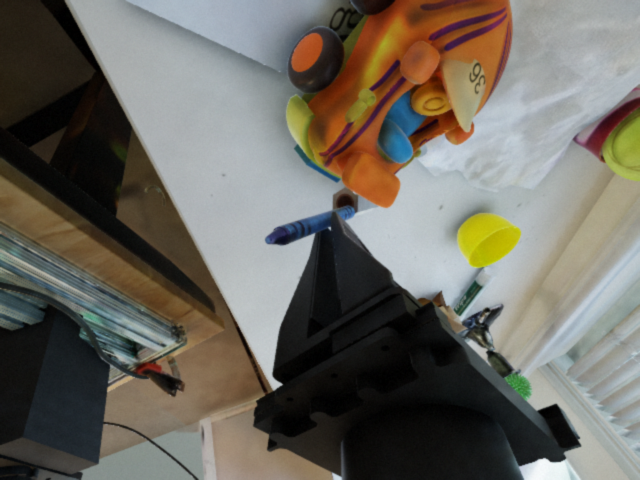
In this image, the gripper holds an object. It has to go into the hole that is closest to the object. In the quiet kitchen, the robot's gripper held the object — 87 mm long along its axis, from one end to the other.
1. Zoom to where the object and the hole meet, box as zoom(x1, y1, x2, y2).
zoom(300, 170, 400, 270)
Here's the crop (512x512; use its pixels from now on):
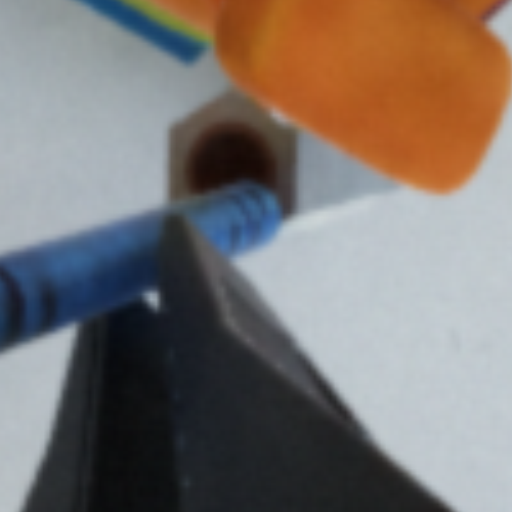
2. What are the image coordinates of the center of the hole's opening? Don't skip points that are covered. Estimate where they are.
(230, 171)
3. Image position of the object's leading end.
(248, 216)
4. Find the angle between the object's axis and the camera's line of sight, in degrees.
23°
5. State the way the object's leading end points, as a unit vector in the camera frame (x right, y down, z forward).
[0.45, -0.20, 0.87]
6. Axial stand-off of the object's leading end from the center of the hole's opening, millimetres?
2.1 mm
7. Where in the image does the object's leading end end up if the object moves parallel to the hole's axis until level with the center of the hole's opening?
(255, 214)
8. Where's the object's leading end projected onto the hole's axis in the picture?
(223, 172)
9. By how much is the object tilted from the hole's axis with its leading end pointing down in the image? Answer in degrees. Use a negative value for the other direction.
-2
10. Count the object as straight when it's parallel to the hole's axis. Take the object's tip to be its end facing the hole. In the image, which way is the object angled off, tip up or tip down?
Tip up
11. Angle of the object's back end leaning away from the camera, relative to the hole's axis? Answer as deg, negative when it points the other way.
-1
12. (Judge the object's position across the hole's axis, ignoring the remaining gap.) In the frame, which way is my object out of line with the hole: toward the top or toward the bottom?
bottom
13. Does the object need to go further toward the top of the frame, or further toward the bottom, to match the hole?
Further toward the top
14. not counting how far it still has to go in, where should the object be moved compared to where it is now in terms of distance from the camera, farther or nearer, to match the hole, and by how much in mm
farther, 2.0 mm
